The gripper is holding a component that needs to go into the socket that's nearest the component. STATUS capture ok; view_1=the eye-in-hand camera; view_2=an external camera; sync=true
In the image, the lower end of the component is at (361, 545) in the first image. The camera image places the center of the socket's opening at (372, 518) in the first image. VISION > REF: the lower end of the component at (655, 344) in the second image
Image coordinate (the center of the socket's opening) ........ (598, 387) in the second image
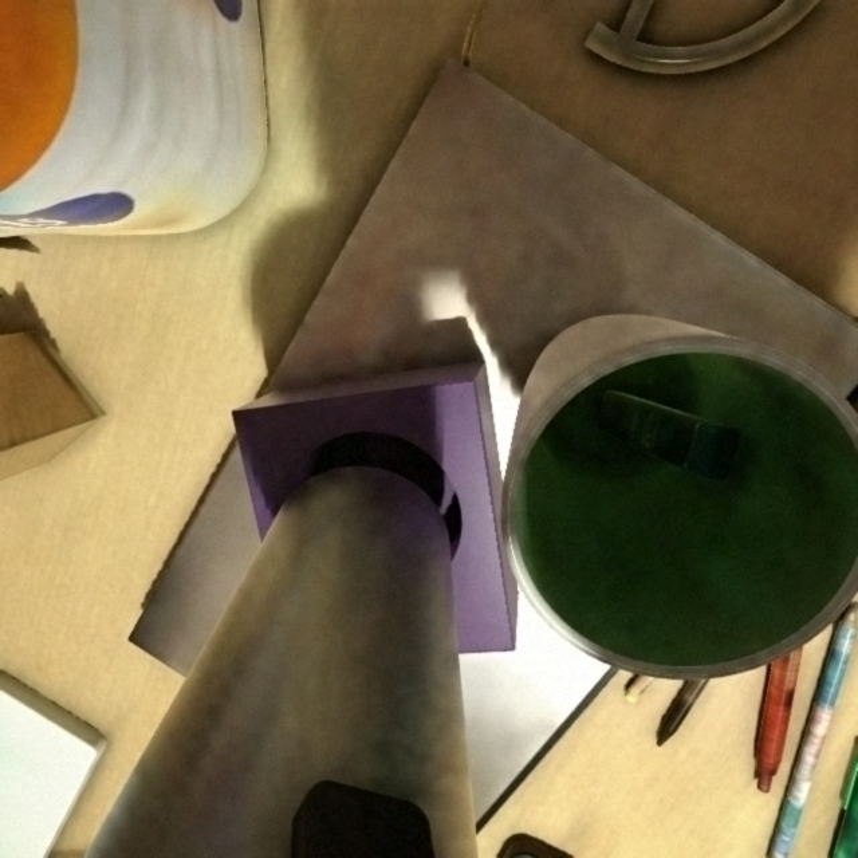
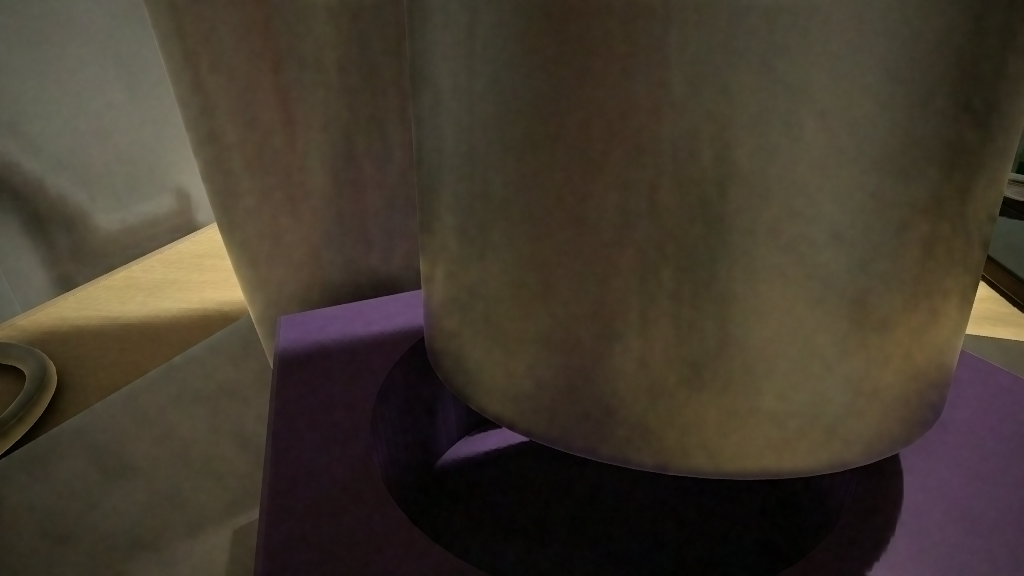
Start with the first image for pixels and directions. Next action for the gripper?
Tilt the component's back end 9° left and 4° toward the top of the picture, pivoting on its leading end. Move the component 2.6 mm right and 8.4 mm toward the top of the picture. Then push it straight in.
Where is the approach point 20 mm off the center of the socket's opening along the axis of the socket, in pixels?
(360, 538)
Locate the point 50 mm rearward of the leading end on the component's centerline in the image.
(346, 618)
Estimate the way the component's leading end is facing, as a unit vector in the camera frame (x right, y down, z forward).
[0.01, -0.32, 0.95]
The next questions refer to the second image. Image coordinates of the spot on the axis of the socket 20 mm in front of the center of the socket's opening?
(601, 280)
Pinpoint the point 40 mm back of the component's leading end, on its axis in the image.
(678, 74)
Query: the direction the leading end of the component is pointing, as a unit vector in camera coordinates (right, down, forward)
[0.00, 0.96, 0.29]
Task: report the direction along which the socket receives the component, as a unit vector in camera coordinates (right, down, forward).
[0.05, 0.89, 0.44]
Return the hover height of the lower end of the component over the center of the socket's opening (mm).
8.9 mm
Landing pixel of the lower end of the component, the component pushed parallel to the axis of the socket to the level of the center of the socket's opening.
(651, 389)
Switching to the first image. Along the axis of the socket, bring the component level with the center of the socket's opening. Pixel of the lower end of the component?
(366, 537)
